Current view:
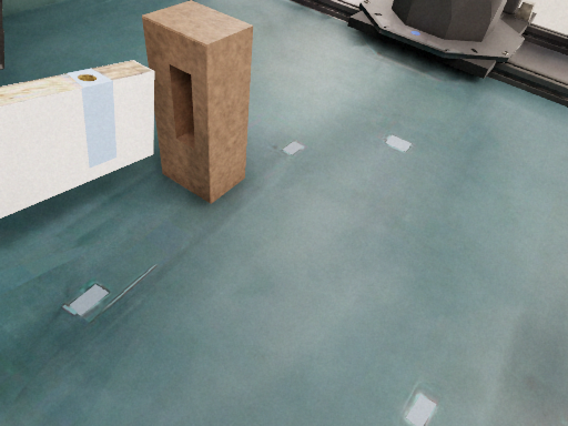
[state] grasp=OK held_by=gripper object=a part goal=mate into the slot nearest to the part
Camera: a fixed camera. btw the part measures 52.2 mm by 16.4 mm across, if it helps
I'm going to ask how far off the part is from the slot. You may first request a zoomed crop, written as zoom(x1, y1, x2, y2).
zoom(0, 0, 330, 330)
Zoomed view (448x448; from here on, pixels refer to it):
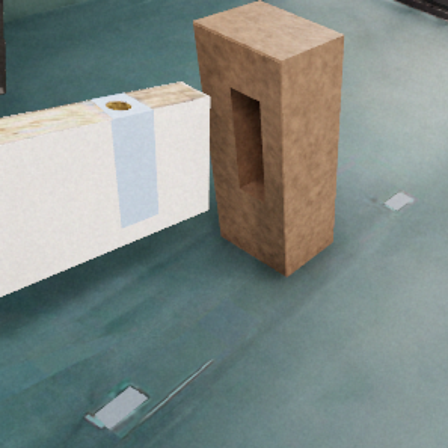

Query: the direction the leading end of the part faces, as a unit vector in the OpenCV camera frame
[0.55, -0.43, 0.72]

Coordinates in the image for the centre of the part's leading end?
(195, 149)

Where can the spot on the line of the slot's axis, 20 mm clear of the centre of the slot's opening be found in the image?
(215, 166)

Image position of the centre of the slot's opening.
(248, 148)

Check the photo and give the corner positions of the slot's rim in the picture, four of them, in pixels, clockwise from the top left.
(230, 87), (259, 101), (265, 203), (239, 188)

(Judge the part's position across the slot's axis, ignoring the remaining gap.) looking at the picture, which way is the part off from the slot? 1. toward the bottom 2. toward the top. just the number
2

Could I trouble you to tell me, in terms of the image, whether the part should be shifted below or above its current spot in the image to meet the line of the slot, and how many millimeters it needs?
Below, 10 mm

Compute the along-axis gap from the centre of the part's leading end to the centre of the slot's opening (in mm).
25

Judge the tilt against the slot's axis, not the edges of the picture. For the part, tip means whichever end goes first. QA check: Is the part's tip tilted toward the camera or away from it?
The tip is tilted 6° away from the camera.

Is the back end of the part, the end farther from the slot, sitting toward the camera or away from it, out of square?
Toward the camera

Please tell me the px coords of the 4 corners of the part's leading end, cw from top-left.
(181, 81), (210, 96), (208, 209), (183, 194)

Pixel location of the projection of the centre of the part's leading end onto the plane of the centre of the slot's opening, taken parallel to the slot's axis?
(239, 128)

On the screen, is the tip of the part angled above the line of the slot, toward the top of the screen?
No

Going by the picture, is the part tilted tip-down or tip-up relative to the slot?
tip-down

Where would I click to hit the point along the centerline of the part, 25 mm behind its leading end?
(145, 165)

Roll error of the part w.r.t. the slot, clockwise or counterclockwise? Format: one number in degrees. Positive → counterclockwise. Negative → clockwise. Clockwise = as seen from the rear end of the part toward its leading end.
-1
